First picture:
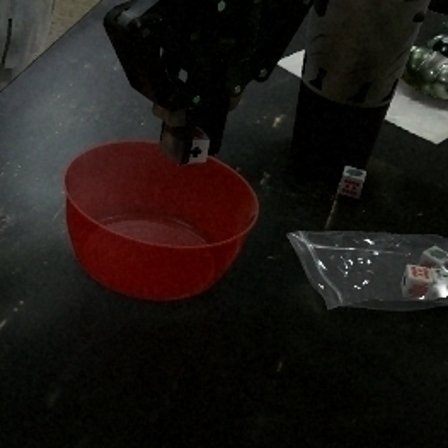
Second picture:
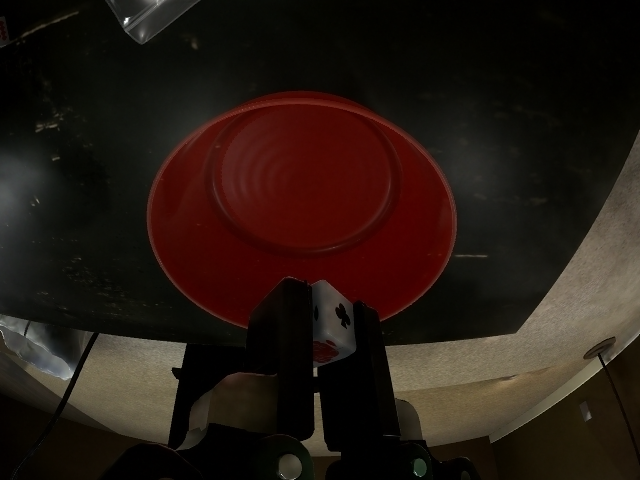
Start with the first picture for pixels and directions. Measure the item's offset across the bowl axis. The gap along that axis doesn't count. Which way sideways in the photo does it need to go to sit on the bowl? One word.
left

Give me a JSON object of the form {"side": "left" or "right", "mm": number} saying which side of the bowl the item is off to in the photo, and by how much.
{"side": "right", "mm": 11.7}

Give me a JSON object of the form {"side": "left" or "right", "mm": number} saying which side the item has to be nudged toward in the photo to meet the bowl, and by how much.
{"side": "left", "mm": 11.7}

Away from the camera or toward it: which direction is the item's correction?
Away from the camera.

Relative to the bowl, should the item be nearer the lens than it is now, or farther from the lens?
Farther

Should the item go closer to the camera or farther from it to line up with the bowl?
Farther
